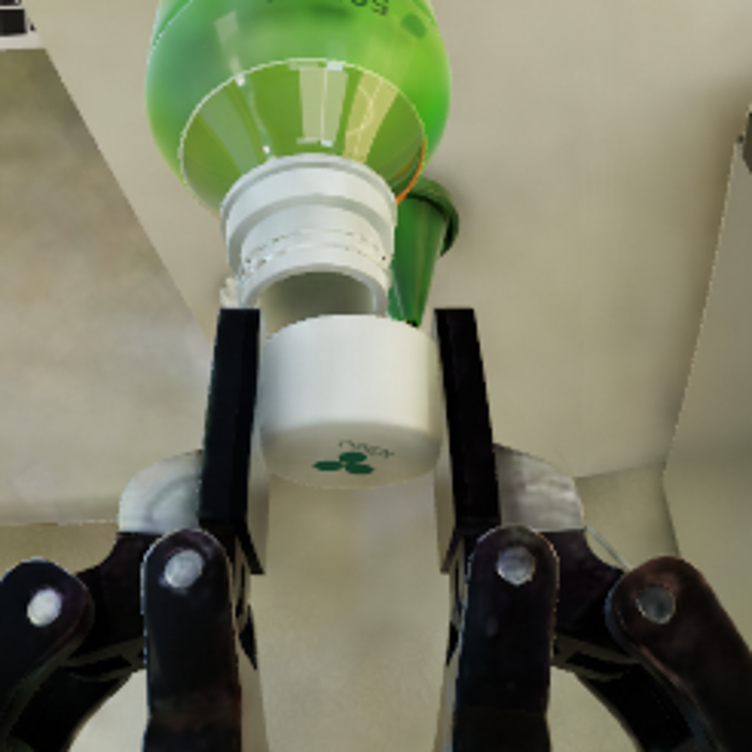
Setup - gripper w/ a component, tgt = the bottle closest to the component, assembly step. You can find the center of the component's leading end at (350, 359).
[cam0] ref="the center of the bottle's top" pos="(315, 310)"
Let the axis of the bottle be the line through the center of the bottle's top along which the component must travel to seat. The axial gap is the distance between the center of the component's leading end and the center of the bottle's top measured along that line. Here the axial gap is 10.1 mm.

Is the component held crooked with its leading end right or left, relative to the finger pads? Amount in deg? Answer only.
0°
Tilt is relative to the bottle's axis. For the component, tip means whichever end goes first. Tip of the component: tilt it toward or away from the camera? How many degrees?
Away, 4°
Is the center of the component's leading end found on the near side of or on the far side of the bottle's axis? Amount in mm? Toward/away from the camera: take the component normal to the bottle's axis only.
far side, 0.4 mm
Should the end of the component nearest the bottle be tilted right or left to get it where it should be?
left
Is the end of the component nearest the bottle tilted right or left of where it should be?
right
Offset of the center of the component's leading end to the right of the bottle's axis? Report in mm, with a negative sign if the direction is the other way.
5.0
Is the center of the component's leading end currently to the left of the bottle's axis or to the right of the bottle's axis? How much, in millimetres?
right, 5.0 mm
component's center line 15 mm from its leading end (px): (350, 445)
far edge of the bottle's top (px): (320, 351)
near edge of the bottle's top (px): (310, 263)
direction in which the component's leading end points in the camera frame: [0.02, -0.88, 0.47]
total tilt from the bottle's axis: 6°
